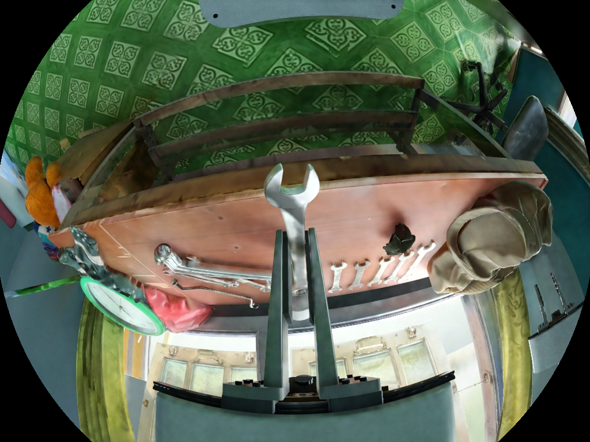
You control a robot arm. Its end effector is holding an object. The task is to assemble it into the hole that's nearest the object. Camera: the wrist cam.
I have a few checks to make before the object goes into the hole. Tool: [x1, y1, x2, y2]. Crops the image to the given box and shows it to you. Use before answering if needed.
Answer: [240, 250, 340, 350]
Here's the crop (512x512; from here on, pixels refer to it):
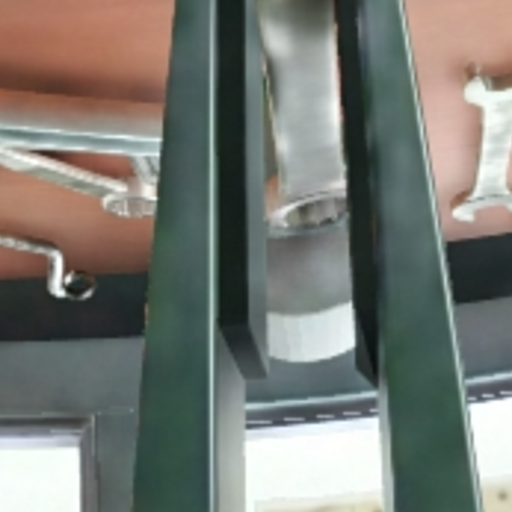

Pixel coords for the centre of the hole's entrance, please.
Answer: (294, 210)

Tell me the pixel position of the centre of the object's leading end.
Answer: (314, 213)

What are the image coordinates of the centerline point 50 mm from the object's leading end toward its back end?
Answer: (304, 107)

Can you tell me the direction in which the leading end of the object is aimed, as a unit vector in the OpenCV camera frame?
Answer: [0.06, 0.63, 0.77]

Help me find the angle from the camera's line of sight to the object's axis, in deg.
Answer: 20 degrees

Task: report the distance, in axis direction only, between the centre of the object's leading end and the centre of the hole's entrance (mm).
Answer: 5 mm

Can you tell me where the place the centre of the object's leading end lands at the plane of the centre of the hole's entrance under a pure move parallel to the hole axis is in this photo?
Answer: (315, 220)

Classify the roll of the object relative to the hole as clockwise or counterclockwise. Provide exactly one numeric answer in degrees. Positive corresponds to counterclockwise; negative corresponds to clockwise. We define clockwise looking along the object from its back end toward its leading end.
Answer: 8

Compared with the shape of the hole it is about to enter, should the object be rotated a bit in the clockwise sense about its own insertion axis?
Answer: Yes

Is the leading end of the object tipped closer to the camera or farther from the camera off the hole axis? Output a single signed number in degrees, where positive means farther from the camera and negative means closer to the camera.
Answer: -1

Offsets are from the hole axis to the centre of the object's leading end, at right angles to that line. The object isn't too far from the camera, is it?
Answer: No, it isn't.

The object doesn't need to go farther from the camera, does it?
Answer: Yes, it does.

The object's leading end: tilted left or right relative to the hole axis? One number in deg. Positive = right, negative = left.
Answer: 0
